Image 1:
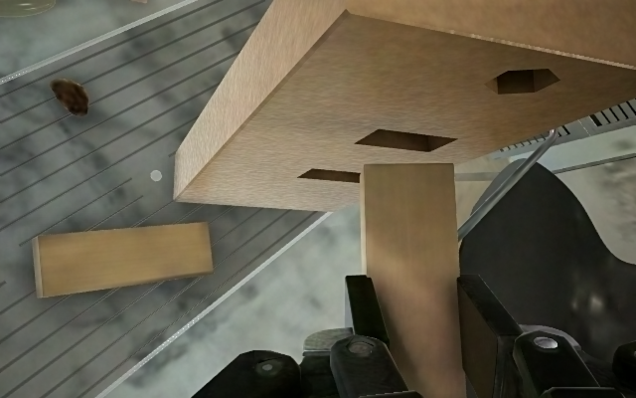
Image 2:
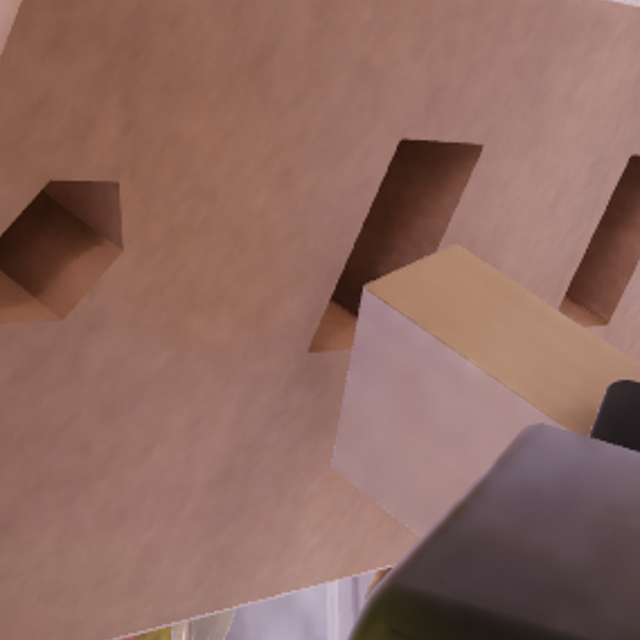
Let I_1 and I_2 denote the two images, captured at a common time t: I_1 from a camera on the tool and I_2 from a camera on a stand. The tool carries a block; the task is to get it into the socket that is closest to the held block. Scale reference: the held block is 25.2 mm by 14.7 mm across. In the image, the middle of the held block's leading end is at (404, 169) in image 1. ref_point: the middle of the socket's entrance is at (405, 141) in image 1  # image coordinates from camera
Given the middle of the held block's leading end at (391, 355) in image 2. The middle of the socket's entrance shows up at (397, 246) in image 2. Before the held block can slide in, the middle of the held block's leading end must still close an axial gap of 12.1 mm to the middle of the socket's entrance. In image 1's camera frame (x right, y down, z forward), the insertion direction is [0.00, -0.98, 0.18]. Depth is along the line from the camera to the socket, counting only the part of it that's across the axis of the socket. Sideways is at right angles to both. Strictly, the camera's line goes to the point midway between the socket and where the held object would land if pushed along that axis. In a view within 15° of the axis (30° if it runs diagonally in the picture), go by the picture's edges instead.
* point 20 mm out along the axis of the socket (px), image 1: (407, 204)
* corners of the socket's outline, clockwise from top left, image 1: (353, 143), (378, 128), (458, 138), (428, 152)
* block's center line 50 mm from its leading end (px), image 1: (411, 346)
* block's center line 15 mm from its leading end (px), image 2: (490, 426)
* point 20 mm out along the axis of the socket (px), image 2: (523, 332)
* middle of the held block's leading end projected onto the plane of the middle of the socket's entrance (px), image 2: (316, 300)
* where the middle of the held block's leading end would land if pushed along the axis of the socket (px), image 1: (403, 129)

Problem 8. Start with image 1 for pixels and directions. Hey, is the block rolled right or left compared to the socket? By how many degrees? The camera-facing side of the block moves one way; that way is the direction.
left, 20.3°

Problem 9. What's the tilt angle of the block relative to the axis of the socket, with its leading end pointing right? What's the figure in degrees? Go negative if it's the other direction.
-0.7

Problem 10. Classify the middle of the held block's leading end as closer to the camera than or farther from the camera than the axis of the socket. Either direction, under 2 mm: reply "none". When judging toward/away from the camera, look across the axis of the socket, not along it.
closer

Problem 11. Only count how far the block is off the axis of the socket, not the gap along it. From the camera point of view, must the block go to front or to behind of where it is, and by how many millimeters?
To behind, 13 mm

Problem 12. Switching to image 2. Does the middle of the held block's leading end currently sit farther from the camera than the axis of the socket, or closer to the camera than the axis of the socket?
closer

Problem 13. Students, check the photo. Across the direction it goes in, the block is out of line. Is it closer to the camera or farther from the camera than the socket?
Closer
